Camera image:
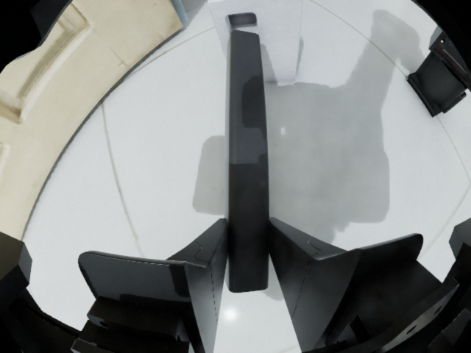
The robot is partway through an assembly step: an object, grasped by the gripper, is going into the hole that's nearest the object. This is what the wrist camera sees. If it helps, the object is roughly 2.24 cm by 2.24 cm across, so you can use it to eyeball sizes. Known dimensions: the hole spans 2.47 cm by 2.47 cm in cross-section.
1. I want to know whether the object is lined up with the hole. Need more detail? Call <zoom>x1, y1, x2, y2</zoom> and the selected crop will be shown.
<zoom>180, 0, 330, 150</zoom>
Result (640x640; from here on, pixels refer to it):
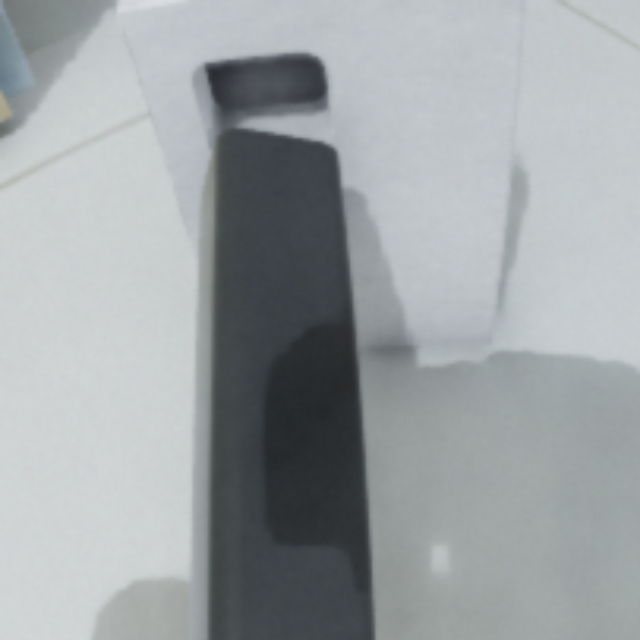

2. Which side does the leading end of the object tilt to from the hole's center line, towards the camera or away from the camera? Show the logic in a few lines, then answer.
If it were straight, the object would be seen about 37° from end-on
It's seen about 41° from end-on
Its tail end leans 41 - 37 = 4° away from the camera, so its leading end points towards the camera
Answer: Towards

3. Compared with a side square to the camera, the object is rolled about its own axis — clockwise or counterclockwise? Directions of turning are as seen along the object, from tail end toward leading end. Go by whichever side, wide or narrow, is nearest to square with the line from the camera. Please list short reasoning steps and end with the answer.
Across its leading end, its midline runs from [207, 167] to [326, 185]
Square to the camera, that would run from [206, 177] to [328, 175]
So it's rolled about 15° clockwise
Answer: Clockwise

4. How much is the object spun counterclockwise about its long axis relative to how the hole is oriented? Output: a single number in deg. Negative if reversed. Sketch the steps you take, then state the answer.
Across its leading end, its midline runs from [207, 167] to [326, 185]
Matched to the hole, that would run from [207, 182] to [328, 170]
So it's rolled about 21° clockwise
Answer: -21

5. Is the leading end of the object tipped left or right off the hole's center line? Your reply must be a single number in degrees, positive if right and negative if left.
-1

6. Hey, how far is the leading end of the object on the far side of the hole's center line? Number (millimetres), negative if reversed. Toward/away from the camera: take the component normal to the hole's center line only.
6.4

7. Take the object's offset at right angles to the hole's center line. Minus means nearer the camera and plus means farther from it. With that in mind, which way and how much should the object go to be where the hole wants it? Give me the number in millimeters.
-6.4 mm

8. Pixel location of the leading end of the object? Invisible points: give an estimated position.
[267, 175]

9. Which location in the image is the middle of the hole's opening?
[264, 107]

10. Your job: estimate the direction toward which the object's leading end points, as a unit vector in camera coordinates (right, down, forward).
[0.00, -0.99, 0.15]

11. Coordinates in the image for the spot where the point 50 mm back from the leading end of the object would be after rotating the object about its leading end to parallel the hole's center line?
[267, 371]

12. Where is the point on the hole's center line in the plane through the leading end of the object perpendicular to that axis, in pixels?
[264, 149]

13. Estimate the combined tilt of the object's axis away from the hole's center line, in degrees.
4 degrees
